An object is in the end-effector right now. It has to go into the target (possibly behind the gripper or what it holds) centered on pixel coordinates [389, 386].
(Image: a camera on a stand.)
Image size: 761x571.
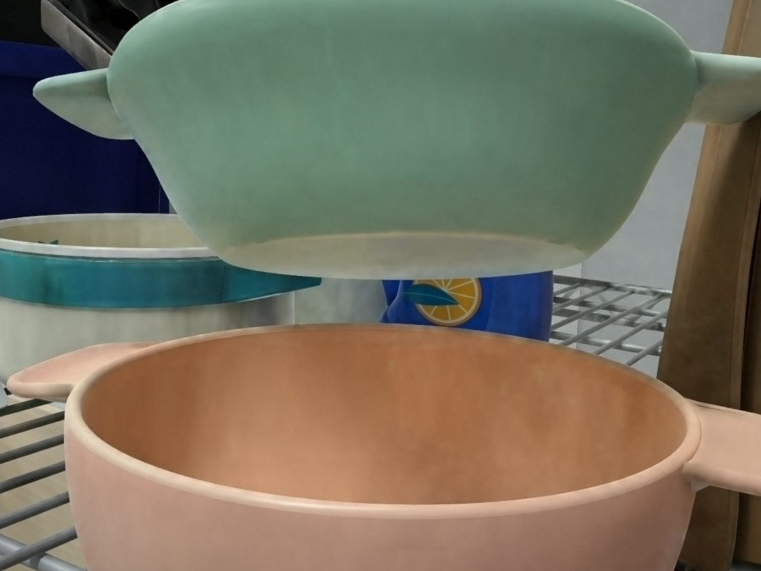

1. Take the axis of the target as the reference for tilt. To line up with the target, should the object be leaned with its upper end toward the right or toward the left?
Its upper end should be leaned toward the right.

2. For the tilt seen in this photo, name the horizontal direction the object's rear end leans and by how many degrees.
Left, 2°

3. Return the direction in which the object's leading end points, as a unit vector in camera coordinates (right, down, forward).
[0.00, 0.99, -0.14]

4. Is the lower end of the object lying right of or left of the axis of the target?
right

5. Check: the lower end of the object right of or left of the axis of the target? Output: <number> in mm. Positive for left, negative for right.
-2.2

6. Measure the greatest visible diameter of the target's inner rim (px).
605 px

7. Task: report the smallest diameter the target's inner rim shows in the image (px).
179 px

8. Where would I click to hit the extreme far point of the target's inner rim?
(393, 324)

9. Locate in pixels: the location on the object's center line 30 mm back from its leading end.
(405, 123)

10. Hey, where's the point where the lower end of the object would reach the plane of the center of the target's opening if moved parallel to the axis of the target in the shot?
(400, 368)

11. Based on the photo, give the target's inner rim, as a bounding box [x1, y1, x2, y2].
[82, 324, 686, 504]

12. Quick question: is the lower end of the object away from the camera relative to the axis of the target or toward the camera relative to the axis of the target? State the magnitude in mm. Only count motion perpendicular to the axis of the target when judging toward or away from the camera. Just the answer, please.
away, 13.4 mm

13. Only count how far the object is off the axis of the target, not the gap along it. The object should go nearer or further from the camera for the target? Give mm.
Nearer, 13.4 mm.

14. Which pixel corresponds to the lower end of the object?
(405, 261)

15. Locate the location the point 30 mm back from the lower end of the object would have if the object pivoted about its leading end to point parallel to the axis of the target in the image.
(411, 118)

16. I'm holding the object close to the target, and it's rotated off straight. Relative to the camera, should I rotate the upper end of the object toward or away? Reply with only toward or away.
toward
